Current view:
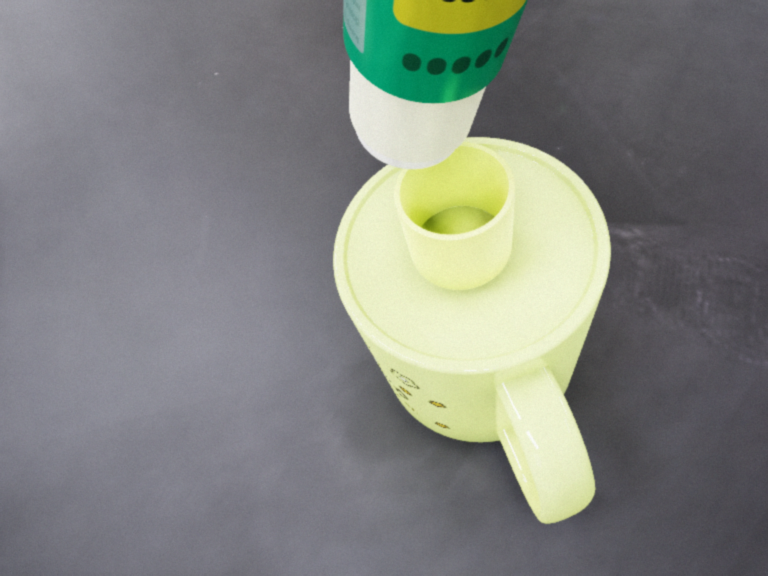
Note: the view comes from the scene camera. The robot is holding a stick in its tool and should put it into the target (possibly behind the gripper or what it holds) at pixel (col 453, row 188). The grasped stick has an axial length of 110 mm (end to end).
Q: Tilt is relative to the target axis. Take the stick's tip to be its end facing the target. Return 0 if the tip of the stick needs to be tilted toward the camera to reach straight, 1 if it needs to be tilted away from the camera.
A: 0
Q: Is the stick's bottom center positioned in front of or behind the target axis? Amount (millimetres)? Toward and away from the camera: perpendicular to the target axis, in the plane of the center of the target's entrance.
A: 4.8 mm behind
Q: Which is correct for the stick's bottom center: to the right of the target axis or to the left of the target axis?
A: left
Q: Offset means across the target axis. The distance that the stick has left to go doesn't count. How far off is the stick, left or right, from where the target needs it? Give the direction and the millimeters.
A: 8.0 mm left
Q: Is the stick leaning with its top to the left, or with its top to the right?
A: Top to the right
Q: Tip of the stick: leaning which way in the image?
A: Left
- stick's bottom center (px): [408, 123]
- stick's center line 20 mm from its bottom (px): [421, 57]
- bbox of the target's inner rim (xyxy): [399, 146, 508, 234]
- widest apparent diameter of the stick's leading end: 109 px
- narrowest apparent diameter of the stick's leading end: 90 px
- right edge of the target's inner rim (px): [508, 178]
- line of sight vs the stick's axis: 38°
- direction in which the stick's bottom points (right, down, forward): [-0.08, 0.34, 0.94]
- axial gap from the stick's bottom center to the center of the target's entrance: 20.1 mm
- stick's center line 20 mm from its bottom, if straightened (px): [393, 49]
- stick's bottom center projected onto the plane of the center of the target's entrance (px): [419, 179]
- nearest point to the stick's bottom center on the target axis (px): [446, 132]
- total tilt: 17°
